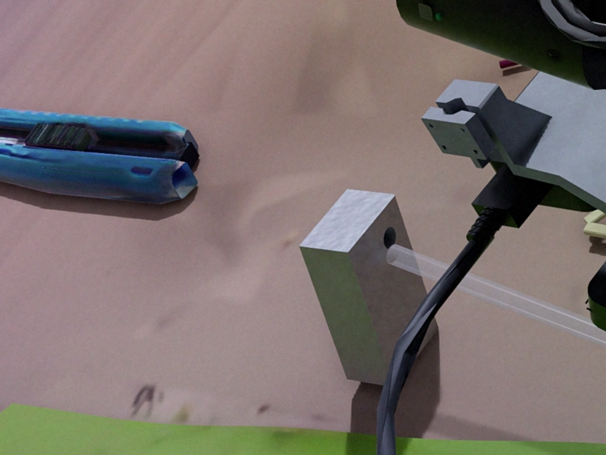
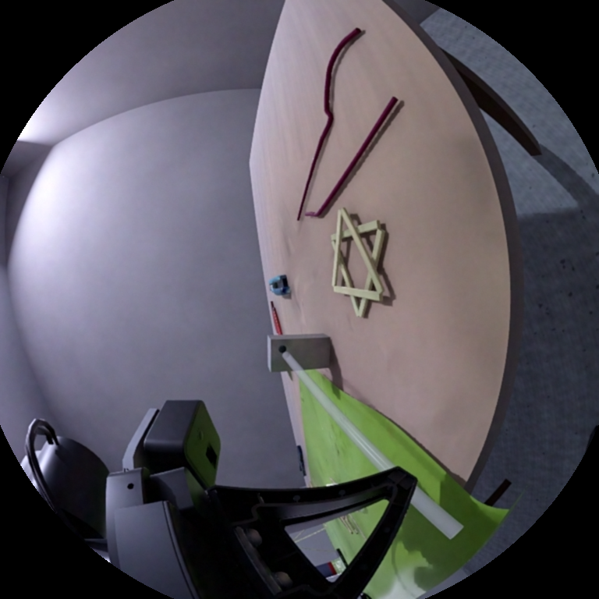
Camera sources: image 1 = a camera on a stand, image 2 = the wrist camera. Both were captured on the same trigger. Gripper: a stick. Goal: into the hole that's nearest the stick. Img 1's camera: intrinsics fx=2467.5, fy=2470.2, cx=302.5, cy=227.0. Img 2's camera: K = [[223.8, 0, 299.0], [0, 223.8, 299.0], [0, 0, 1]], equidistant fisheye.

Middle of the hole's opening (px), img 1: [389, 237]
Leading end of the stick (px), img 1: [392, 254]
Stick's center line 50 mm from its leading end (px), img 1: [504, 297]
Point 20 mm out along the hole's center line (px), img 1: [436, 243]
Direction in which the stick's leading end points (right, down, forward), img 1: [-0.75, -0.29, 0.59]
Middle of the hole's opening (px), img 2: [282, 349]
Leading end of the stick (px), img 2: [286, 355]
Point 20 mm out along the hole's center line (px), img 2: [286, 354]
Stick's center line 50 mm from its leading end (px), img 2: [307, 380]
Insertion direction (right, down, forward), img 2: [-0.26, -0.04, 0.96]
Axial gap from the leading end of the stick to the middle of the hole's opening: 3.4 mm
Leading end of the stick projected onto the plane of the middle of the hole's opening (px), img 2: [285, 354]
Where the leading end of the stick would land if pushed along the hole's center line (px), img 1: [384, 252]
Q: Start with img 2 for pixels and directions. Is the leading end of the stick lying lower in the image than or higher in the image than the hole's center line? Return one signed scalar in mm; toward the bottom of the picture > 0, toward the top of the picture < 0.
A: 5.3
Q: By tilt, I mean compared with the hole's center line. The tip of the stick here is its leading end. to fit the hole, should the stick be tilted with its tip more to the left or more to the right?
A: right
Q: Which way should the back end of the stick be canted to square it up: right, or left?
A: It should be canted left.
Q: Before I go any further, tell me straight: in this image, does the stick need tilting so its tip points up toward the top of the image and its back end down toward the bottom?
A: No
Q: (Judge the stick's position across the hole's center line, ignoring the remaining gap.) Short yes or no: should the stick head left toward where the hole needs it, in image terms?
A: Yes
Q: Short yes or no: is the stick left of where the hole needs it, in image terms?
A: No
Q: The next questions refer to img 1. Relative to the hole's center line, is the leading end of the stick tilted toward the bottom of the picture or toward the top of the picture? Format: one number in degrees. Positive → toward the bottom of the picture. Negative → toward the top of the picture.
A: -11.5
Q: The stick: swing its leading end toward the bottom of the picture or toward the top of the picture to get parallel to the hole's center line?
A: Down
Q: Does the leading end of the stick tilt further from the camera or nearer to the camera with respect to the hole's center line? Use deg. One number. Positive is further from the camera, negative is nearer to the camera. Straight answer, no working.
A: 1.5
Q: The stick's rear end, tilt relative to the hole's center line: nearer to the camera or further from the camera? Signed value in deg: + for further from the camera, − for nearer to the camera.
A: -1.5
